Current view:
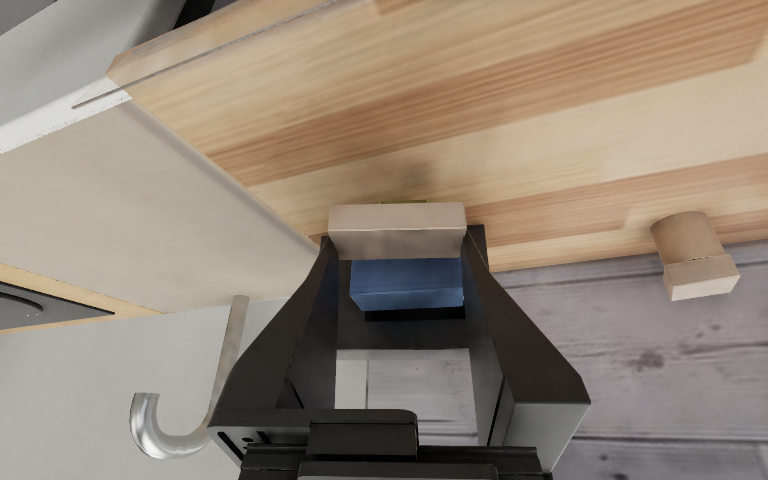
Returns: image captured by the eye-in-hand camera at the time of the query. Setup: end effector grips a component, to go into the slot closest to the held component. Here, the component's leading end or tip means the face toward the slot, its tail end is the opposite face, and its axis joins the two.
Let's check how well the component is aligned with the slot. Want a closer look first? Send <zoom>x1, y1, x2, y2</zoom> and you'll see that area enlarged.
<zoom>260, 130, 470, 340</zoom>
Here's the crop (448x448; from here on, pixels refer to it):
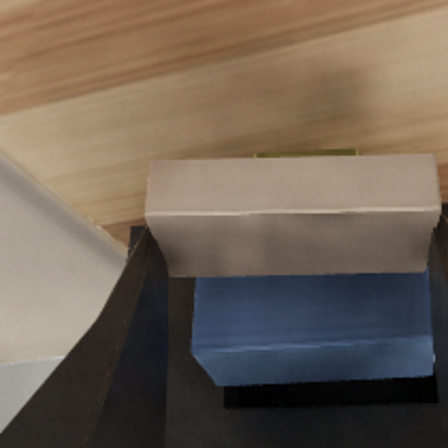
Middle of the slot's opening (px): (332, 378)
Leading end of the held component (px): (295, 249)
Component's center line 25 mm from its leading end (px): (291, 192)
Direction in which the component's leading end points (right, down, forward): [0.07, 0.49, 0.87]
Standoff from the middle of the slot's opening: 41.5 mm
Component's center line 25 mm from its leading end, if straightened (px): (275, 196)
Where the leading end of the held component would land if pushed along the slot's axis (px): (319, 314)

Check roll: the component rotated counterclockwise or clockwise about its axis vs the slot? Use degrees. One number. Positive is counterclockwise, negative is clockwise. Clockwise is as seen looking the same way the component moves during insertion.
1

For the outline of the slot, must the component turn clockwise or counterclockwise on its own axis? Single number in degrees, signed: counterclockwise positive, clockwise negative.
-1

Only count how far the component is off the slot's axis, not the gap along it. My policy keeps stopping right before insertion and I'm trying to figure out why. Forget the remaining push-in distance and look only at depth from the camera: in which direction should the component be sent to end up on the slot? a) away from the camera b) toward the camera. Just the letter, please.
b

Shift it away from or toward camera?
Toward

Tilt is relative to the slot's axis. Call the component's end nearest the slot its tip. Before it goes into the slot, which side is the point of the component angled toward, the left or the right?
It's angled toward the left.

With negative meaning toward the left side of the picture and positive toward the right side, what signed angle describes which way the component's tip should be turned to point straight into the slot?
+7°
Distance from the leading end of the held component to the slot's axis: 18.8 mm
